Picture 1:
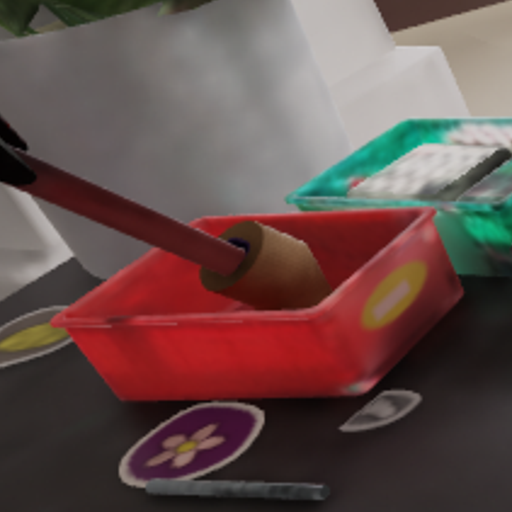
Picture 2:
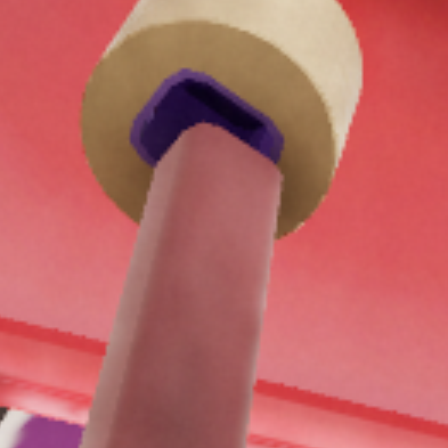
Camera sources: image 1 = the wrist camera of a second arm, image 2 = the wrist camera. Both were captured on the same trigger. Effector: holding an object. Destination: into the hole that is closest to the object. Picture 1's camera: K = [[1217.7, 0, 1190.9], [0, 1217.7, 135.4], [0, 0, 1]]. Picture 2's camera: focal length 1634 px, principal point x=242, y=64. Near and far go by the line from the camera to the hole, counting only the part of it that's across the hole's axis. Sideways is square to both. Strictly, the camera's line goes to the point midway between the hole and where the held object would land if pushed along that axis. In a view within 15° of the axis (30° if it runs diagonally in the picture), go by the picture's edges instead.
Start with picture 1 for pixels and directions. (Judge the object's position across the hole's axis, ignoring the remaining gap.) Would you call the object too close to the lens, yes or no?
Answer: Yes

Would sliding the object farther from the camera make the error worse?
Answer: No

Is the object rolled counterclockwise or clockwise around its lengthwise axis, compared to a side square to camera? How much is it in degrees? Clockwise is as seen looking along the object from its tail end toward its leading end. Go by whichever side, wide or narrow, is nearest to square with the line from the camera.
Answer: Can't tell exactly from this view: probably between 10° clockwise and 18° counterclockwise. I'd look again from closer, or from another side.

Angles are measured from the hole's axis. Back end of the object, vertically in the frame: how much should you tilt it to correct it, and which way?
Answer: 2°, down

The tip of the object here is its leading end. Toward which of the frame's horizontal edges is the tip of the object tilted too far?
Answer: Toward the bottom edge

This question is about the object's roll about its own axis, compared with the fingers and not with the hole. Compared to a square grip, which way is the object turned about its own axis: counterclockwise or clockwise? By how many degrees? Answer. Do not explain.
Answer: 28° counterclockwise

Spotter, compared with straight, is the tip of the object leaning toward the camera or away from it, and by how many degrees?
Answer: Away from the camera, 6°
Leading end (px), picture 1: x=228, y=259
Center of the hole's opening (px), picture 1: x=231, y=255
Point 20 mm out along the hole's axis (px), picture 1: x=192, y=240
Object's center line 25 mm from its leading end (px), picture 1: x=183, y=240
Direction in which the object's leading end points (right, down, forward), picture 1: [0.17, 0.46, 0.87]
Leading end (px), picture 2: x=217, y=178
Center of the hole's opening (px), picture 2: x=206, y=140
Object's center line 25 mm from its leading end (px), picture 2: x=197, y=277
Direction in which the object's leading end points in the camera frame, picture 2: [0.09, -0.45, 0.89]
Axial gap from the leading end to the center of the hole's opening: 2.8 mm
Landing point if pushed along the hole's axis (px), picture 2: x=221, y=169
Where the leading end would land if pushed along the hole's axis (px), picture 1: x=233, y=261
